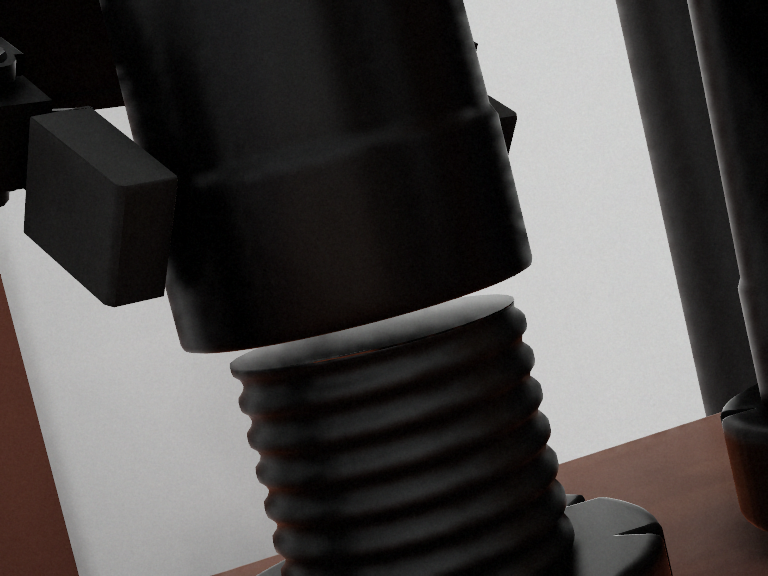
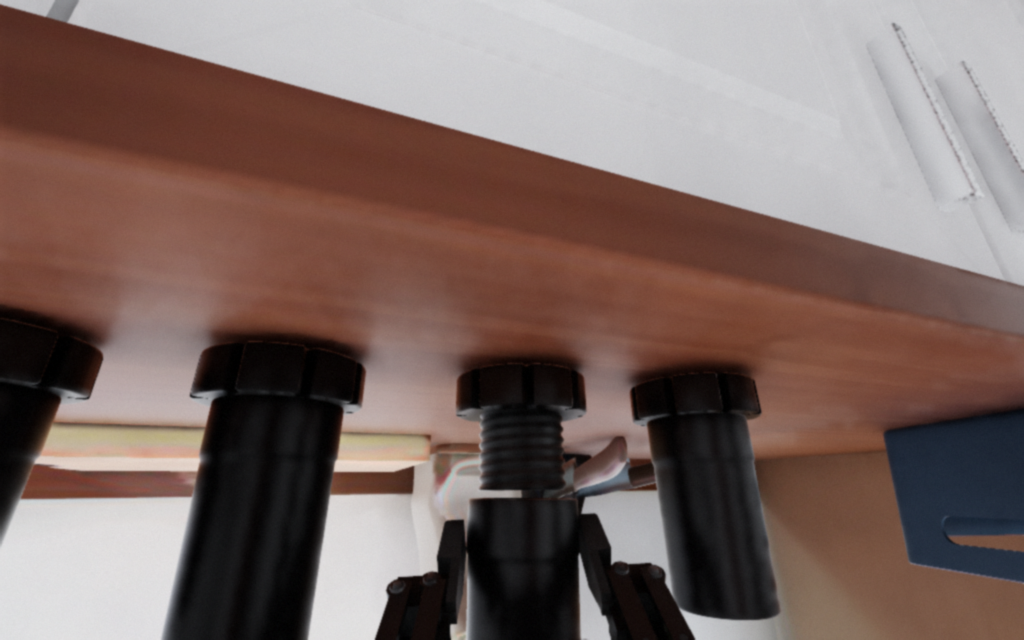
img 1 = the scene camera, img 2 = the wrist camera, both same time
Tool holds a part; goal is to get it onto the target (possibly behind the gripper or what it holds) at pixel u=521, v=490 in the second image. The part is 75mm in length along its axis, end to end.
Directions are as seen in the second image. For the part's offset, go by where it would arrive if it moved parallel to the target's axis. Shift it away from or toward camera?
Away
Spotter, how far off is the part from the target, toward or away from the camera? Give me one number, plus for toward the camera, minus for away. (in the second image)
+2.1 mm
